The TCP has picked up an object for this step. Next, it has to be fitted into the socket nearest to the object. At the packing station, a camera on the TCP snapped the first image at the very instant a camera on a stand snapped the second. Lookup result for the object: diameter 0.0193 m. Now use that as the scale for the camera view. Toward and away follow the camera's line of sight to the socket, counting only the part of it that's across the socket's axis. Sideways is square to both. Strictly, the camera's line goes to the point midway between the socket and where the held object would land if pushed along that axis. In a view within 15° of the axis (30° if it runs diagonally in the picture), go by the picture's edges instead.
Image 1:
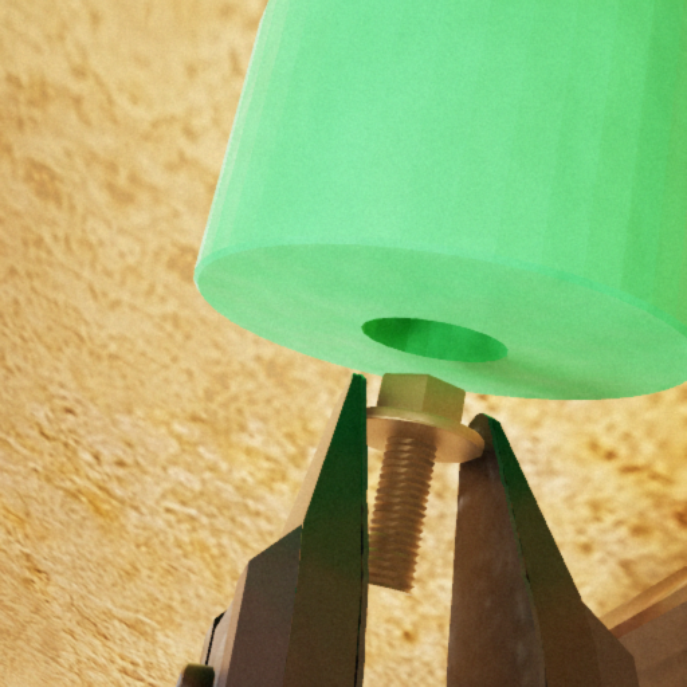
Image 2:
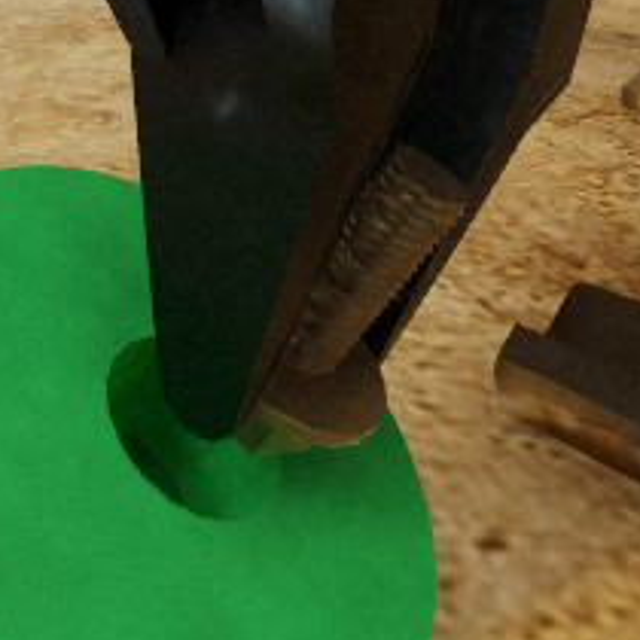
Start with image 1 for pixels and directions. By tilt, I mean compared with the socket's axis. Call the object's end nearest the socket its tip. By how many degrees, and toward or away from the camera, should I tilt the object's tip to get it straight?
9 degrees, toward the camera.
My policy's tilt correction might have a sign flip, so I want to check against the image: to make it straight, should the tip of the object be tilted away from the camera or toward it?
The tip should be tilted toward the camera.
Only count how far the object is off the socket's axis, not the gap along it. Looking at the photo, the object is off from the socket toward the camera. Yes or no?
No
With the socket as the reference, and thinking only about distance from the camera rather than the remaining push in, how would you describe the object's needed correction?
Closer to the camera
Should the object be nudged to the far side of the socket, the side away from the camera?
No
